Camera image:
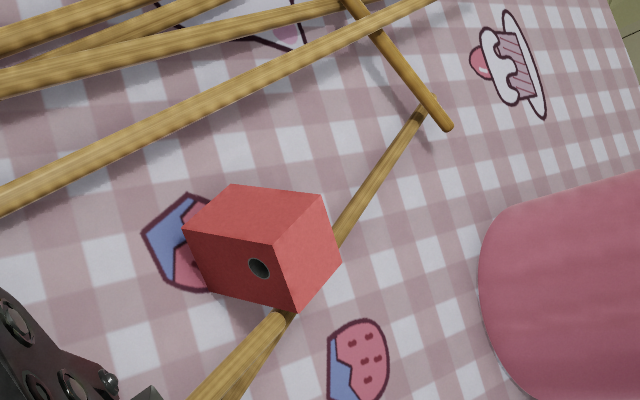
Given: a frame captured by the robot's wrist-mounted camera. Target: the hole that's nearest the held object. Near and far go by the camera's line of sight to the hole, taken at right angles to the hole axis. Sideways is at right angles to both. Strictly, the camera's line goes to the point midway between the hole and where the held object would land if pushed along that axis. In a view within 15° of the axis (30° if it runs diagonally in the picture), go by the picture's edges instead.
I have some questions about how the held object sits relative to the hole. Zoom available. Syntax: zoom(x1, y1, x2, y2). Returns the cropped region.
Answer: zoom(190, 200, 390, 400)
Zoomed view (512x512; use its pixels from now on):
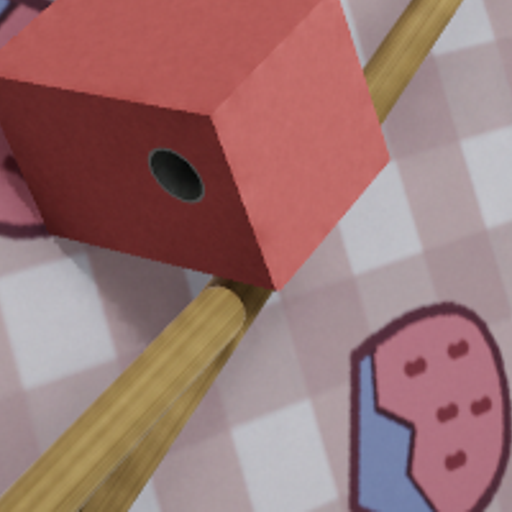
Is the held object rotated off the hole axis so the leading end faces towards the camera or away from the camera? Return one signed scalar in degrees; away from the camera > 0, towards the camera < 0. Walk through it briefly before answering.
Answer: If it were straight, the held object would be seen about 60° from end-on
It's seen about 49° from end-on
Its back end leans 60 - 49 = 11° towards the camera, so its leading end points away from the camera
Answer: 11
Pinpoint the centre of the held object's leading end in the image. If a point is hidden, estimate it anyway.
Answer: [227, 304]
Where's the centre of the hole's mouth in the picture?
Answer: [176, 175]
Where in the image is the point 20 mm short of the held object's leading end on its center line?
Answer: [109, 429]
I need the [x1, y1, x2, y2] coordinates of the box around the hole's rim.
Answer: [150, 150, 201, 200]
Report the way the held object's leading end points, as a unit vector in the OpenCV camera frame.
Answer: [0.48, -0.43, 0.77]
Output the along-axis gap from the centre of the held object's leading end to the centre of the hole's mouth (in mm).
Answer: 9.0 mm
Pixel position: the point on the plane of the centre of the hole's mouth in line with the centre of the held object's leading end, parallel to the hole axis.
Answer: [279, 243]
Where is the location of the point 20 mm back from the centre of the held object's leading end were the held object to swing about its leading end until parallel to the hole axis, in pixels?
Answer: [99, 451]
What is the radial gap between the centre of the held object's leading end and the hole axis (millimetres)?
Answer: 12.8 mm
